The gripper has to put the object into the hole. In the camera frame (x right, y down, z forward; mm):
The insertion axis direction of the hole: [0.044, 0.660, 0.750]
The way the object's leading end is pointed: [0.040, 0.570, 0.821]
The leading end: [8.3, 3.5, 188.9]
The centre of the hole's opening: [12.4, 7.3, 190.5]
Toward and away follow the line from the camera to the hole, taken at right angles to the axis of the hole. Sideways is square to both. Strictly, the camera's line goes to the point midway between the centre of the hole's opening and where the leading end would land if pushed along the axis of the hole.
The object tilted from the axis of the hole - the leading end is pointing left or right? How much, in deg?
0°
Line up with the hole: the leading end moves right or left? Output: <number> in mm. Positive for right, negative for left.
4
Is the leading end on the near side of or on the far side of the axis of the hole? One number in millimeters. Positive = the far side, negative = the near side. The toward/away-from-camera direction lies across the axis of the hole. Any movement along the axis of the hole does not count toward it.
2
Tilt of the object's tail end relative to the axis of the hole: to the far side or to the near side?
Near side
